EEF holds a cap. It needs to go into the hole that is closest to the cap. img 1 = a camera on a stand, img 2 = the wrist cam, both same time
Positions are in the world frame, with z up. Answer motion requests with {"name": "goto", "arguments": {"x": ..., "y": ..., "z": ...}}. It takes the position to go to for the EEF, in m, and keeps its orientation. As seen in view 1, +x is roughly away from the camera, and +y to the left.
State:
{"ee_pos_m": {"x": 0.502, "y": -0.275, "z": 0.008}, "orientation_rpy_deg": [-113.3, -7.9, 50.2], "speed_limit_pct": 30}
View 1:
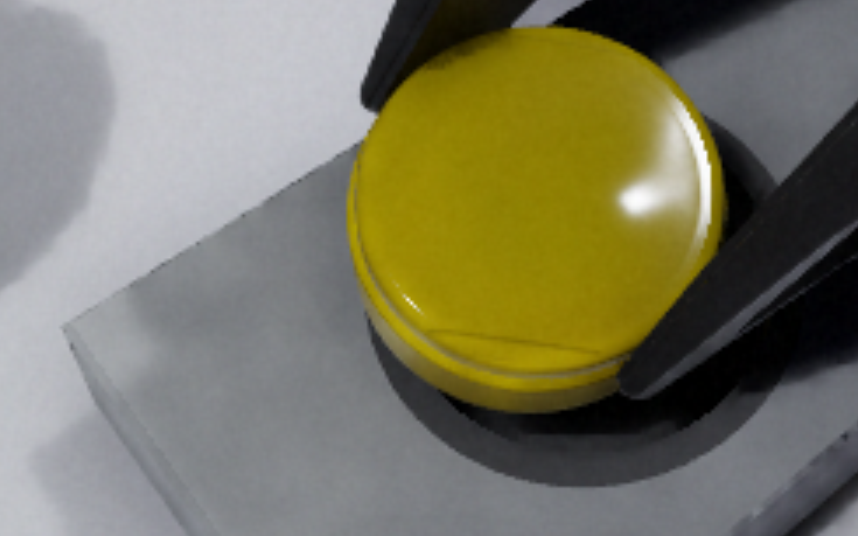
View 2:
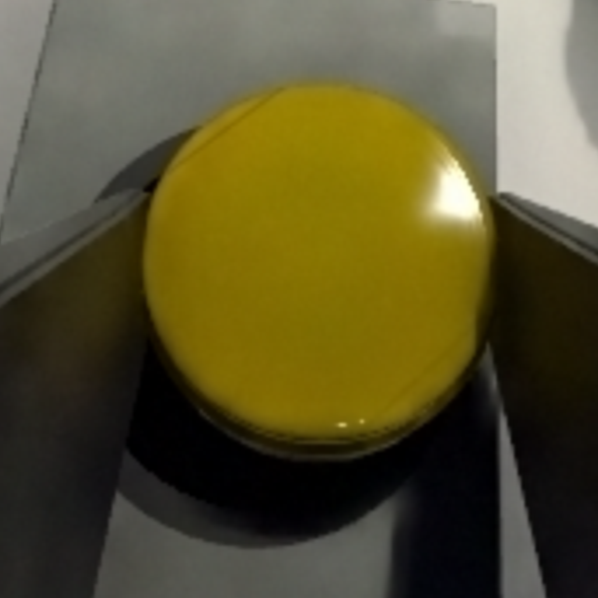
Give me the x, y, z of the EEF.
{"x": 0.502, "y": -0.275, "z": 0.008}

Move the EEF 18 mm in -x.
{"name": "goto", "arguments": {"x": 0.484, "y": -0.275, "z": 0.008}}

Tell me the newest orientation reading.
[-113.3, -7.9, 50.2]
